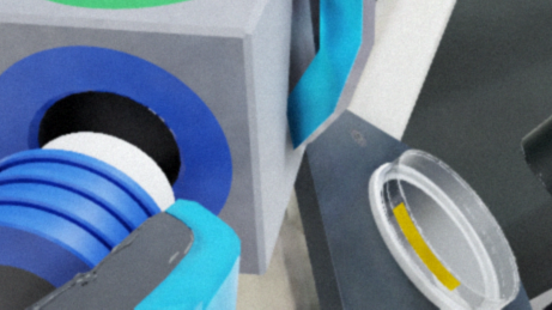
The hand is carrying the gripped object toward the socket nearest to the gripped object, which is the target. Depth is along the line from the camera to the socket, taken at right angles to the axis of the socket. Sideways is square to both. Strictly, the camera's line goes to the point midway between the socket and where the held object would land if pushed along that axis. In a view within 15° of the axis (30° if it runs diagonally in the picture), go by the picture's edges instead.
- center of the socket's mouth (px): (106, 155)
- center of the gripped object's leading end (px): (103, 193)
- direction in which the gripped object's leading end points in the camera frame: [0.08, -0.44, 0.90]
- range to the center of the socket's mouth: 23.4 cm
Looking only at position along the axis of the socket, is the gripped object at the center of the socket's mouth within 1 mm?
no
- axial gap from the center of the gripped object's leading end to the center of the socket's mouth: 15 mm
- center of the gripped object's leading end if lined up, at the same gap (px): (81, 196)
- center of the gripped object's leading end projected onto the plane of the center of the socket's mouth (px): (127, 152)
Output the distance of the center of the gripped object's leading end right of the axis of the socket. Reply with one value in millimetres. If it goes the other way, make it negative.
+4
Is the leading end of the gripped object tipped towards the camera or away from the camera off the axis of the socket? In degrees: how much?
away, 2°
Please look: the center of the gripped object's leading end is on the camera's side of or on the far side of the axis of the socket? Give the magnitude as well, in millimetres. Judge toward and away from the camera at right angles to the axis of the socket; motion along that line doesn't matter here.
camera's side, 4 mm
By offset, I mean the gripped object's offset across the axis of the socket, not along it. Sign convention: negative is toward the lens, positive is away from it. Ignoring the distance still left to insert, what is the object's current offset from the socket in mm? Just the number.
-4
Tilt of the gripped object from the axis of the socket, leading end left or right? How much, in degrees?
right, 4°
